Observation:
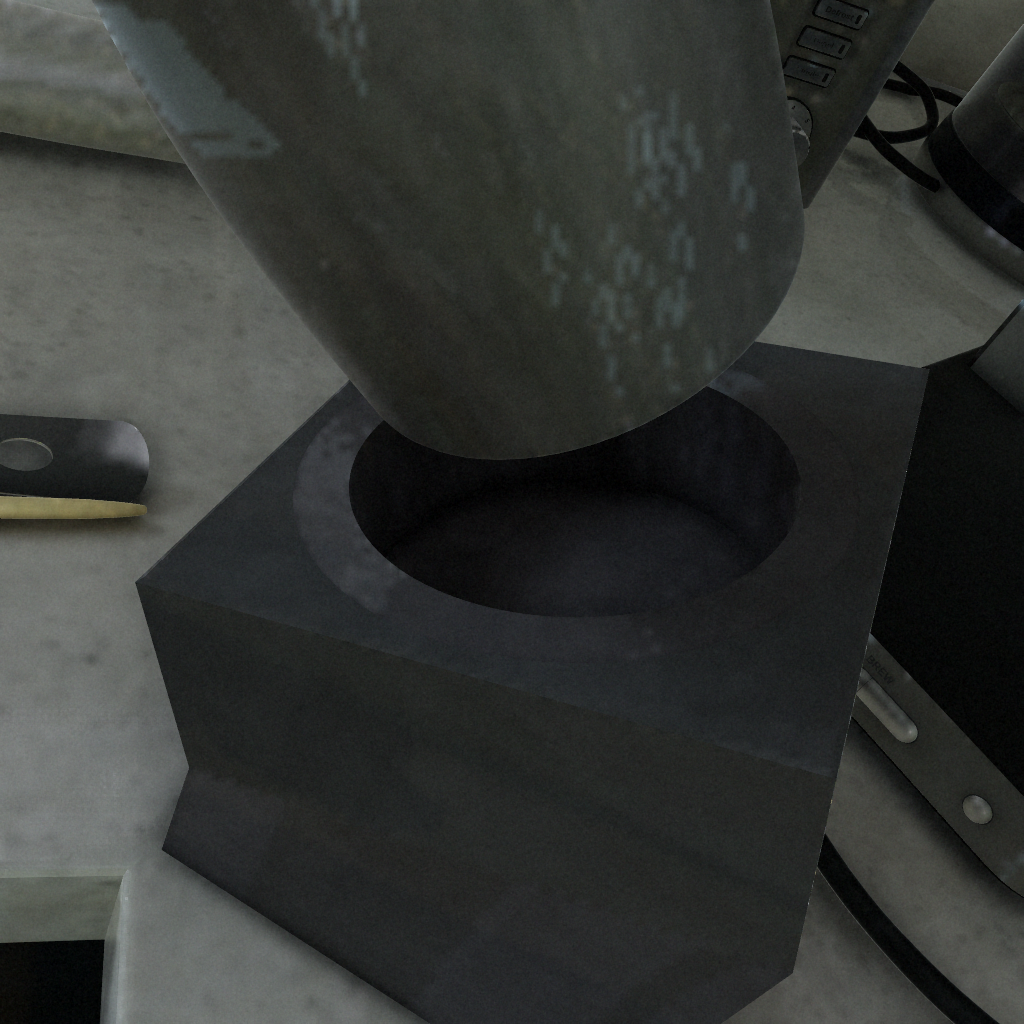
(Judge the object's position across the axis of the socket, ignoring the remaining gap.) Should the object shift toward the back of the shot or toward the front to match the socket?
Toward the front
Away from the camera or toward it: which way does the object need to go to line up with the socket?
toward
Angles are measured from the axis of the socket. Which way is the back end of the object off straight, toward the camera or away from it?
Toward the camera, by 14°.
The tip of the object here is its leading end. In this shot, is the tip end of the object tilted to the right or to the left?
It's tilted to the right.
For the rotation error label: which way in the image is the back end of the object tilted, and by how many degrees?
Left, 20°
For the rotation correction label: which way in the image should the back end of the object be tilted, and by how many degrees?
Right, 20°
